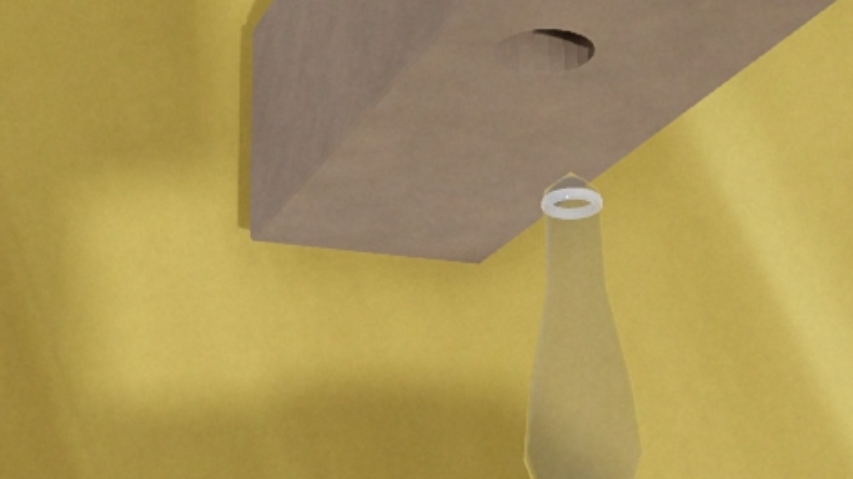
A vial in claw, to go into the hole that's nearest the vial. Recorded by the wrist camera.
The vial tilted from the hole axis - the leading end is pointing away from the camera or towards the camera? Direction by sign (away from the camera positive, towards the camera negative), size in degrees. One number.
4
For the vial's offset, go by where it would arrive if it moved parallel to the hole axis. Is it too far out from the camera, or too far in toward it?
Too far out from the camera, 3.6 mm.
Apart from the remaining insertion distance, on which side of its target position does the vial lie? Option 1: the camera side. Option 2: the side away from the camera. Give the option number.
2
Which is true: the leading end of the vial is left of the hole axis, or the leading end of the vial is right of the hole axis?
right
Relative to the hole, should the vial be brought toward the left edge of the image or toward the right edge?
It should be brought toward the left edge.
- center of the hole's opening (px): (543, 52)
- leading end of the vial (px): (570, 172)
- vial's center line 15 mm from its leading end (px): (578, 336)
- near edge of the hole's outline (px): (542, 28)
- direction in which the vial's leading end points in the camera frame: [-0.05, -0.92, 0.40]
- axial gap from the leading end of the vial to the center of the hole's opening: 9.7 mm
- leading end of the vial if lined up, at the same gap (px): (549, 157)
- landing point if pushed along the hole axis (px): (564, 69)
